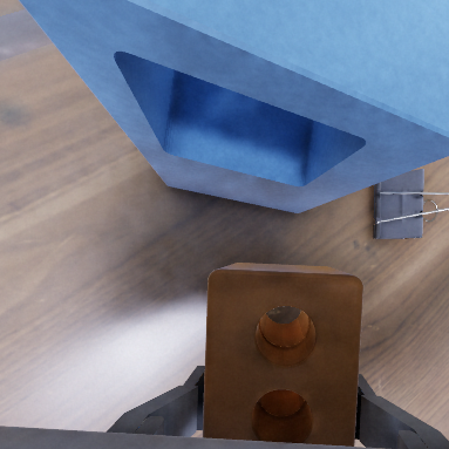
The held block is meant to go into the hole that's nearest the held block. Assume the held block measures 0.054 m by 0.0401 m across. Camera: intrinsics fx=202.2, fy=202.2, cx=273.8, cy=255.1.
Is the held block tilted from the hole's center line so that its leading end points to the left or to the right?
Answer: left
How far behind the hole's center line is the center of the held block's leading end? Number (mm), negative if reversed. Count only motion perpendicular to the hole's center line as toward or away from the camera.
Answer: 21
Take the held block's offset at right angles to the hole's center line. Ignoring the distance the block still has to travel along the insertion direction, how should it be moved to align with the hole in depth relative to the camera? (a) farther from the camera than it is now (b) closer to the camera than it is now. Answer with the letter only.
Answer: b
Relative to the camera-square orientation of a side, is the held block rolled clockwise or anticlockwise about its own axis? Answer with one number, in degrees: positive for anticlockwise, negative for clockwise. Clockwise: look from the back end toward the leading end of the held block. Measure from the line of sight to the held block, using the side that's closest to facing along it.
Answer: -2
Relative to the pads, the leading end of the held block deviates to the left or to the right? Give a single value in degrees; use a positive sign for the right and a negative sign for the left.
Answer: 0
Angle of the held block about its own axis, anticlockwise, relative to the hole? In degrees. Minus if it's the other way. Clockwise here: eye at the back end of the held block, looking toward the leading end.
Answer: 17
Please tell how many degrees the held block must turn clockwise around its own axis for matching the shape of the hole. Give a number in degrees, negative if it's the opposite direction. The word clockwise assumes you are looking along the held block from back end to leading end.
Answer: 17
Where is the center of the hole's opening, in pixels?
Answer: (248, 148)
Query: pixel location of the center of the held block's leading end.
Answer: (284, 267)
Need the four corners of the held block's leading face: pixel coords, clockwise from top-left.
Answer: (209, 269), (234, 261), (332, 266), (363, 276)
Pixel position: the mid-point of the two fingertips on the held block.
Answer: (278, 382)
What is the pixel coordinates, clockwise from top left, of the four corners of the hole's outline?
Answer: (106, 45), (371, 141), (301, 187), (165, 153)
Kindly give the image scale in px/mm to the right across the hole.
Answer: 3.2
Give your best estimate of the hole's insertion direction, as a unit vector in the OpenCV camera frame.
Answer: [0.14, -0.99, -0.01]
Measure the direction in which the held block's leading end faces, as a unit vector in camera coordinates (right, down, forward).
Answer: [0.04, -1.00, -0.03]
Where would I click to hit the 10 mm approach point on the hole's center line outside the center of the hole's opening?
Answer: (243, 179)
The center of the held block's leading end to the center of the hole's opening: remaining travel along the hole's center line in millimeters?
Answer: 37 mm
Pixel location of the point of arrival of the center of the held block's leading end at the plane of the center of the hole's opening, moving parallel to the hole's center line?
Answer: (296, 181)
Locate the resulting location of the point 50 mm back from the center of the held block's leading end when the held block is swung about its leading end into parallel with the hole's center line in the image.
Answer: (267, 381)
